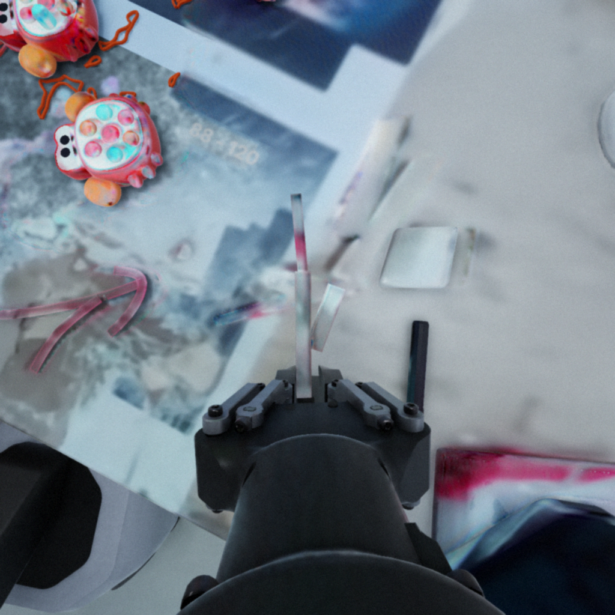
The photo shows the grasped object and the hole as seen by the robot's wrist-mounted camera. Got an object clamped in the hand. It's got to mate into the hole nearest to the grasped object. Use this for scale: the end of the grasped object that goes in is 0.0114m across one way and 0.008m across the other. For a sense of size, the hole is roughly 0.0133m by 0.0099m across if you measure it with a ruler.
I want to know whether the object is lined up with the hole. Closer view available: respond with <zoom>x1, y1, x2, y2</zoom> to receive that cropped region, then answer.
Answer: <zoom>260, 340, 360, 440</zoom>
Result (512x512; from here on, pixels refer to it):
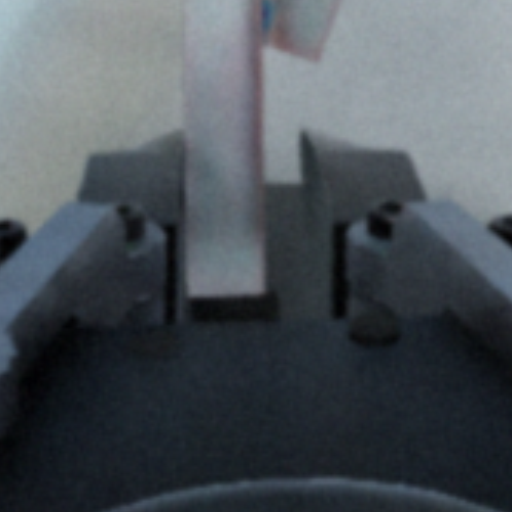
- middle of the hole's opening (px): (235, 312)
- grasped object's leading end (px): (224, 283)
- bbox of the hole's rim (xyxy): [190, 290, 282, 335]
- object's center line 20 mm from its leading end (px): (220, 154)
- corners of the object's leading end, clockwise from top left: (185, 272), (259, 268), (264, 294), (187, 298)
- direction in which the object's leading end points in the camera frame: [0.02, 0.98, 0.18]
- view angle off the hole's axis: 51.4°
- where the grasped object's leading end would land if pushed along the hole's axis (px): (222, 314)
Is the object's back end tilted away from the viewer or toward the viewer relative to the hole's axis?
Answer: away
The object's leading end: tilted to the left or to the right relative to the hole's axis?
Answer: right
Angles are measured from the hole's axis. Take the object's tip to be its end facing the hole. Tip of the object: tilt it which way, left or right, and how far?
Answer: 4.4° to the left
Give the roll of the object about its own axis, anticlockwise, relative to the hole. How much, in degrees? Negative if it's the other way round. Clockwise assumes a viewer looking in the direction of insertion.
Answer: +1.2
